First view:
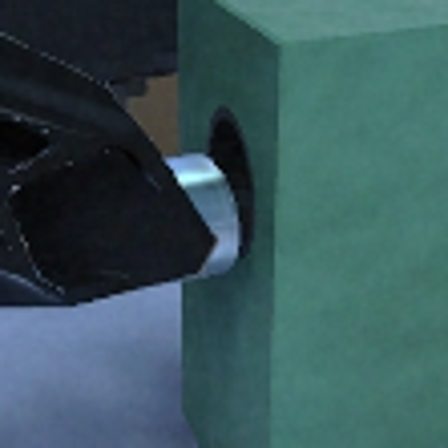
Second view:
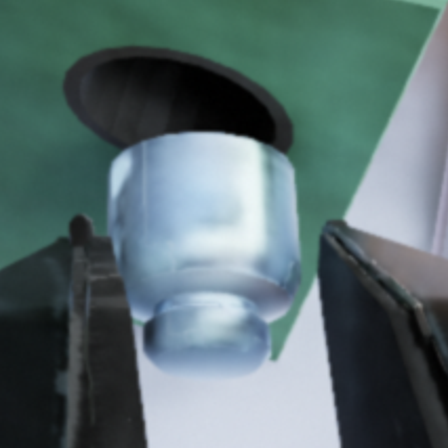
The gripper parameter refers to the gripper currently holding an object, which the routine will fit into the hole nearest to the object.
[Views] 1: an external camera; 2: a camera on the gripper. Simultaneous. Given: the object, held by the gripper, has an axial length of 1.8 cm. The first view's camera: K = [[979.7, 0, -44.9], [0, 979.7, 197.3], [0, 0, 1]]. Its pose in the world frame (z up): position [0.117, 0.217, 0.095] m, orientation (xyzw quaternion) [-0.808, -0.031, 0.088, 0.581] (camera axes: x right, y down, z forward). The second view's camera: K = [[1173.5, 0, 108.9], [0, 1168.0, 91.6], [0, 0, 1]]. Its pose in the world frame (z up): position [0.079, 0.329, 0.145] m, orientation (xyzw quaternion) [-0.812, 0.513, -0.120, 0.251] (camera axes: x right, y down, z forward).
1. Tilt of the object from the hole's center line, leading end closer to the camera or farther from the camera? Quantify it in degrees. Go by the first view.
Farther, 13.6 deg

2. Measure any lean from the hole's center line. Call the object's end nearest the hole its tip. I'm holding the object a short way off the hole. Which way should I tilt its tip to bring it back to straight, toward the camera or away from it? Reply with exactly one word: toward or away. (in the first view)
toward

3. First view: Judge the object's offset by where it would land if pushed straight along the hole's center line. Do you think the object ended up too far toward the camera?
Yes

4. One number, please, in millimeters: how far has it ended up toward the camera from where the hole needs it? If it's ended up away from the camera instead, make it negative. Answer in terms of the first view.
+2 mm

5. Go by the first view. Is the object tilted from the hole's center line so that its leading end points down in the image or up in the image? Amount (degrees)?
Up, 4.8 deg

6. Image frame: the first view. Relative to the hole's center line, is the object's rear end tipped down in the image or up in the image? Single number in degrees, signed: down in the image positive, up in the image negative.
4.8

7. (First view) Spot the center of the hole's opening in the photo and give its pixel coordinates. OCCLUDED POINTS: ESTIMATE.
[229, 182]

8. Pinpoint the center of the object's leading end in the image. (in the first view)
[207, 213]

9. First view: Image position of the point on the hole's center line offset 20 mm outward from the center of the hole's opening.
[90, 198]

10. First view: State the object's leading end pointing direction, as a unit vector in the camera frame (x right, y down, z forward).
[0.95, -0.19, 0.25]

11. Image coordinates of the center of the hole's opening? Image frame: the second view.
[176, 114]

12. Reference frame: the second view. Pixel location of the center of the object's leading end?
[200, 175]

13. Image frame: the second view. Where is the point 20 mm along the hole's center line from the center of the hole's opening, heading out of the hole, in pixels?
[122, 309]

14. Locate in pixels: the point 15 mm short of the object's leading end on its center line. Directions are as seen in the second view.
[206, 326]

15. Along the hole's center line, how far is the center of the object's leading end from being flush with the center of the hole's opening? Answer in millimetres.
4 mm

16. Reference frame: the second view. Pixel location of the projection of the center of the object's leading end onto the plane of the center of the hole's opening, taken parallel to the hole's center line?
[210, 137]

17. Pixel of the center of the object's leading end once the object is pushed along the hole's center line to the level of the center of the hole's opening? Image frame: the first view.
[237, 209]

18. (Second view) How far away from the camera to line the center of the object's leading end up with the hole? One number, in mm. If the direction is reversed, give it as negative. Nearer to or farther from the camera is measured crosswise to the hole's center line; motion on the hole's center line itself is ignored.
-3
